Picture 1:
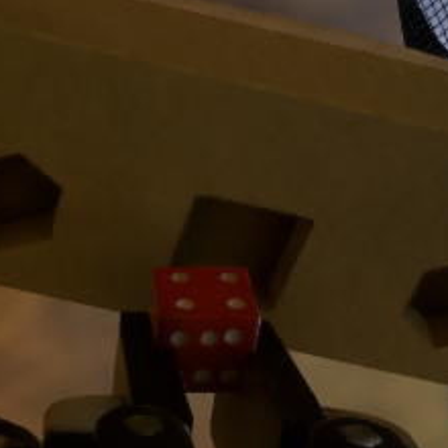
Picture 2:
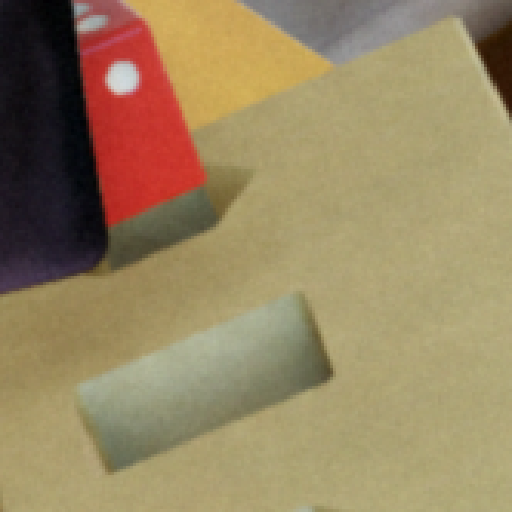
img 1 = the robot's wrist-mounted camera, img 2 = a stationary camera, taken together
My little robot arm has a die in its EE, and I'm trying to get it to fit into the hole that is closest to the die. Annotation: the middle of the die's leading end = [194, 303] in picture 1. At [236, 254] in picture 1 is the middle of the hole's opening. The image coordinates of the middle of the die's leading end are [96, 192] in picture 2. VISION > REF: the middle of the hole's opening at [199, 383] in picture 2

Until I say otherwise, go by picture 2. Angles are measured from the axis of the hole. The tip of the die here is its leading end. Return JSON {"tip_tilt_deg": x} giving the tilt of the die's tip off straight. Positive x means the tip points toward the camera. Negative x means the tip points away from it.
{"tip_tilt_deg": -5}
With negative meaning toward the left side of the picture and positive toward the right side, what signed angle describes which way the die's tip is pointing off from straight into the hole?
-4°
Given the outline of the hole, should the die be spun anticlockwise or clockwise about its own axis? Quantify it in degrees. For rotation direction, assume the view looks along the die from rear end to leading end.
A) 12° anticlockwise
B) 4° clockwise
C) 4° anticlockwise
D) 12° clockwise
D
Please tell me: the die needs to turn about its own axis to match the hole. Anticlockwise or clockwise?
Clockwise
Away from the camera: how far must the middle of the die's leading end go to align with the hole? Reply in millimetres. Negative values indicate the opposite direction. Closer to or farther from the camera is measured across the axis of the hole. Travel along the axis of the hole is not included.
-7.4
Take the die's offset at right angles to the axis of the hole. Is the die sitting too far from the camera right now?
Yes
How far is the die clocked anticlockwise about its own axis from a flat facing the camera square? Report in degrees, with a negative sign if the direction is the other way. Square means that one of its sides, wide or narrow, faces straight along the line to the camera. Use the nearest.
11
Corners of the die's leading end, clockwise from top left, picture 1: [150, 265], [246, 264], [236, 339], [145, 340]
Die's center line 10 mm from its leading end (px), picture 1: [203, 339]
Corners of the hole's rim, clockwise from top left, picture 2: [68, 389], [302, 286], [336, 377], [92, 484]
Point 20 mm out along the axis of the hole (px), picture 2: [94, 158]
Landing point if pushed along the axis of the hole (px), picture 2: [173, 358]
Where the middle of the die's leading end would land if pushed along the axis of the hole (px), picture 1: [191, 251]
